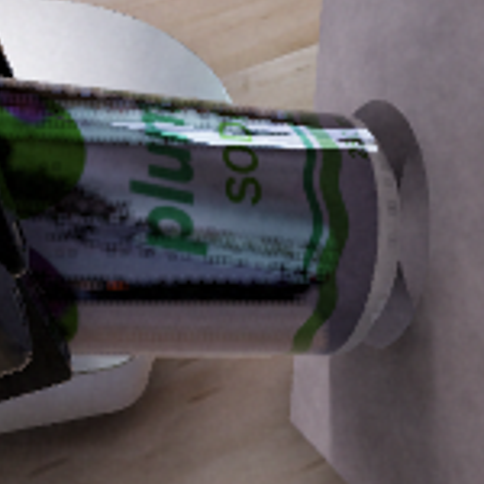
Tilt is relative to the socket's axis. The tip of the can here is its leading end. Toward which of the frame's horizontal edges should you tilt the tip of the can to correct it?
Toward the top edge

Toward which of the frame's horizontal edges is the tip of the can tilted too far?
Toward the bottom edge

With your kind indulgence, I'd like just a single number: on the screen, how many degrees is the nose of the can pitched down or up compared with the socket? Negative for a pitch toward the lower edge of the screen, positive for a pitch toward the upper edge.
-3°

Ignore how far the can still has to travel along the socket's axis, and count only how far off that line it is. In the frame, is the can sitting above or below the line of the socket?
Below

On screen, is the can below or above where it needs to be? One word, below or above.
below

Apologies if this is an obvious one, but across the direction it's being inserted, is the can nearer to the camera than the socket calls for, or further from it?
further

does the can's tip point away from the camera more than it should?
yes

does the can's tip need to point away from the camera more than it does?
no
